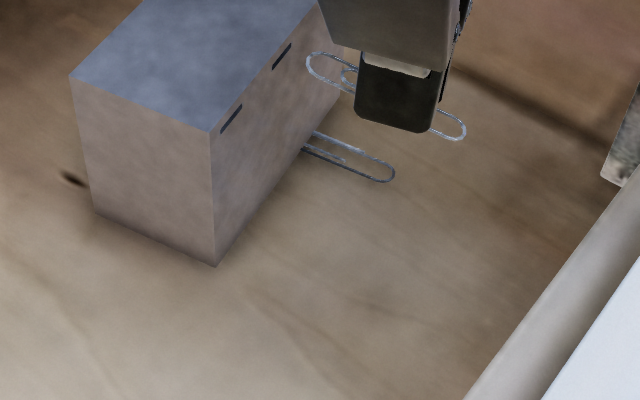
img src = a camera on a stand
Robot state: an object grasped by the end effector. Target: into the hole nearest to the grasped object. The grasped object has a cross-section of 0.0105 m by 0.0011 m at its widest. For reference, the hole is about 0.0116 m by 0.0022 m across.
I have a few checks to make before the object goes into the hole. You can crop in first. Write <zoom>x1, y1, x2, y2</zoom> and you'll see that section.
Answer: <zoom>250, 0, 380, 130</zoom>
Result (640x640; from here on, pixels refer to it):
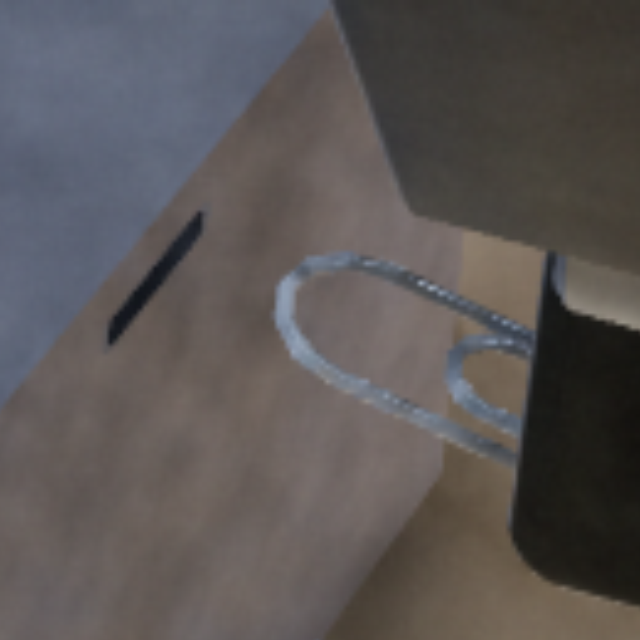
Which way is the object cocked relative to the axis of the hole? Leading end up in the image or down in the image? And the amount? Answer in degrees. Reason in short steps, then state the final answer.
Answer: Leading end at [278, 284]
10 mm back along its center line: [439, 360]
If it were straight, that would be at [437, 344]
The difference has a component of 13.9 px down in the image
At about 18.02 px/mm, that's 13.9 / 18.02 = 0.8 mm
Its back end leans asin(0.8 / 10) = 5° that way, so its leading end points up in the image
Final answer: Up, 5°
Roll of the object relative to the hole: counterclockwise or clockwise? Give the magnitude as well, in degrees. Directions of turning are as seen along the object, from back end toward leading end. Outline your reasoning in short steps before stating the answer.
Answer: Across its leading end, its midline runs from [275, 290] to [280, 277]
Matched to the hole, that would run from [275, 290] to [280, 278]
So it's rolled about 1° clockwise
Final answer: Clockwise, 1°
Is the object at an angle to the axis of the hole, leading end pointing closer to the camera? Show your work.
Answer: If it were straight, the object would be seen about 72° from end-on
It's seen about 88° from end-on
Its back end leans 88 - 72 = 16° farther from the camera, so its leading end points closer to the camera
Final answer: Yes
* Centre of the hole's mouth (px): [156, 276]
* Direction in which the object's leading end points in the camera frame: [-0.91, -0.42, -0.03]
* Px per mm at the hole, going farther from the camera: 6.0
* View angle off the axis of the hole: 70°
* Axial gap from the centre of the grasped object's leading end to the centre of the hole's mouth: 7.3 mm
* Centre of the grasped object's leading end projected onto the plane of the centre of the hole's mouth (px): [163, 240]
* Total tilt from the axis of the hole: 17°
